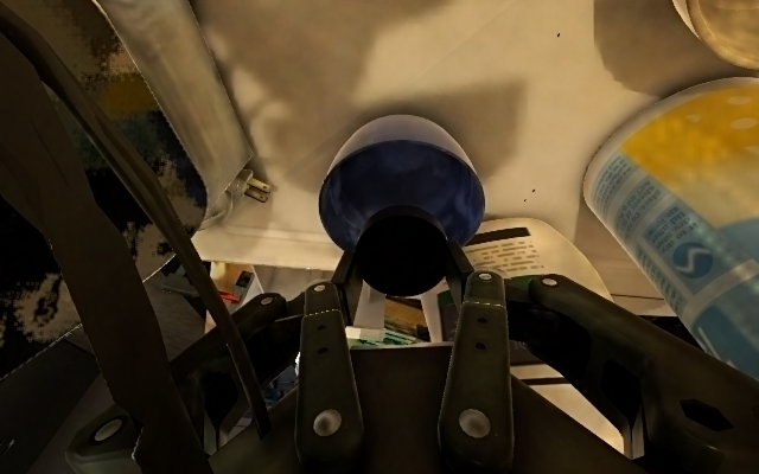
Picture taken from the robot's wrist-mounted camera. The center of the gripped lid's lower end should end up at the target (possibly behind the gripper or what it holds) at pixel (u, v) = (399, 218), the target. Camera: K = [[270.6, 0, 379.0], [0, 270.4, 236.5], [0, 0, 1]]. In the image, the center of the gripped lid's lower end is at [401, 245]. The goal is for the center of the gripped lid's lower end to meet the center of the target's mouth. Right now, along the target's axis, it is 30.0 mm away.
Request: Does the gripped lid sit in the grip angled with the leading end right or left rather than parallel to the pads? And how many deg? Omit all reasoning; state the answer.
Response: 0 deg
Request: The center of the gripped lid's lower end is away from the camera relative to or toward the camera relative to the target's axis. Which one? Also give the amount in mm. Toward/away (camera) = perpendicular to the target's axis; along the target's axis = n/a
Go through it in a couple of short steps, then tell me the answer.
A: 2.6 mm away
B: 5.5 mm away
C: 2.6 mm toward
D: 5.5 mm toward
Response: Leading end at [401, 245], target at [399, 218]
Gap along the axis ≈ 30.0 mm
Pushed straight in, it lands at [401, 211]
Its miss has a component of 6.5 px toward the camera
Scale that way ≈ 1.18 px/mm
Offset = 6.5 / 1.18 = 5.5 mm
Answer: D
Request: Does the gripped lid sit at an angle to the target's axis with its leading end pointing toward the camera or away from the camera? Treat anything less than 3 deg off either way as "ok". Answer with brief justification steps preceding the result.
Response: Leading end at [401, 245]
10 mm back along its center line: [402, 255]
If it were straight, that would be at [402, 259]
The difference has a component of 3.8 px toward the camera
At about 1.23 px/mm, that's 3.8 / 1.23 = 3.1 mm
Its rear end leans asin(3.1 / 10) = 18° that way, so its leading end points away from the camera
Answer: away
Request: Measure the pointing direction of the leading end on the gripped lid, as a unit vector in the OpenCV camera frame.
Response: [0.07, -0.45, 0.89]
